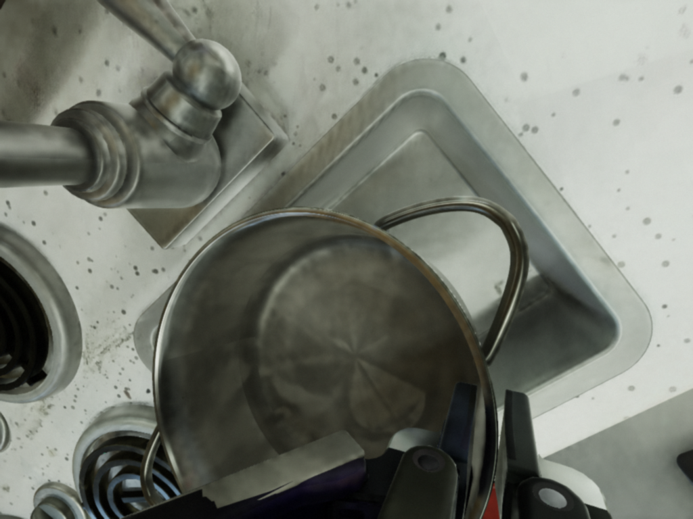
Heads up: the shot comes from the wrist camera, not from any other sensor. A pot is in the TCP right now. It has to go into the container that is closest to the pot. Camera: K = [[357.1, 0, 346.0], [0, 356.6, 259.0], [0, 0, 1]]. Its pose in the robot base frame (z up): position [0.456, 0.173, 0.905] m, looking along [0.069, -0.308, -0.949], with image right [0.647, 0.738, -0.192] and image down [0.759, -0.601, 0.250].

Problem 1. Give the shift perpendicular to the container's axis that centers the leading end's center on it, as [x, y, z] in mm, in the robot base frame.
[-0.1, -7.7, 0.0]
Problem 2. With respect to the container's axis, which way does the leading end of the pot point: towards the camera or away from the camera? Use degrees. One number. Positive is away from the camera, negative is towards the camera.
10
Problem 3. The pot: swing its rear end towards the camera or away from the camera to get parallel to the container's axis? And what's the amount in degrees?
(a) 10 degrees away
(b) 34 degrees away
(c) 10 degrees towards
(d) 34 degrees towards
a
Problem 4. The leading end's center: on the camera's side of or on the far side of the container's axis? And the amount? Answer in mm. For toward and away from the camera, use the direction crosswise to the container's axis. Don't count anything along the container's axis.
Camera's side, 6.5 mm
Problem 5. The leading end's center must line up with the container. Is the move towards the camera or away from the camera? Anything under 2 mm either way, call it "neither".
Away
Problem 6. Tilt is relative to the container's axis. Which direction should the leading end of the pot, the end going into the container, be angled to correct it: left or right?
left
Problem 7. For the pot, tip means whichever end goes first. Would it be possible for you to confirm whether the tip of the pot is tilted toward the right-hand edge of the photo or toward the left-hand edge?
It is tilted toward the right-hand edge.
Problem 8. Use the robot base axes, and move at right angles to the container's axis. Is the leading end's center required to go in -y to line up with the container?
Yes
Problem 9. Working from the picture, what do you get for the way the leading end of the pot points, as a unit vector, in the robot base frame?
[0.32, 0.01, -0.95]
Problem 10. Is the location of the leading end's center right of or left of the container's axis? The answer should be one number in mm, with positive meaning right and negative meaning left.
4.1
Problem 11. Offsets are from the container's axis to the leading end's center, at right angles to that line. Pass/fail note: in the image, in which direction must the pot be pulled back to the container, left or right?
Left
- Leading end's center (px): (356, 355)
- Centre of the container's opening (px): (353, 339)
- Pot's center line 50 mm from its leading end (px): (304, 389)
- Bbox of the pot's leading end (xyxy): [268, 249, 467, 464]
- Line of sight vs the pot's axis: 26 degrees
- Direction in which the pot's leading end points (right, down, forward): [0.40, 0.00, 0.92]
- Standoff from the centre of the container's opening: 26.2 mm
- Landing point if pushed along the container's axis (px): (363, 332)
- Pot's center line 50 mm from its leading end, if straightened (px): (332, 426)
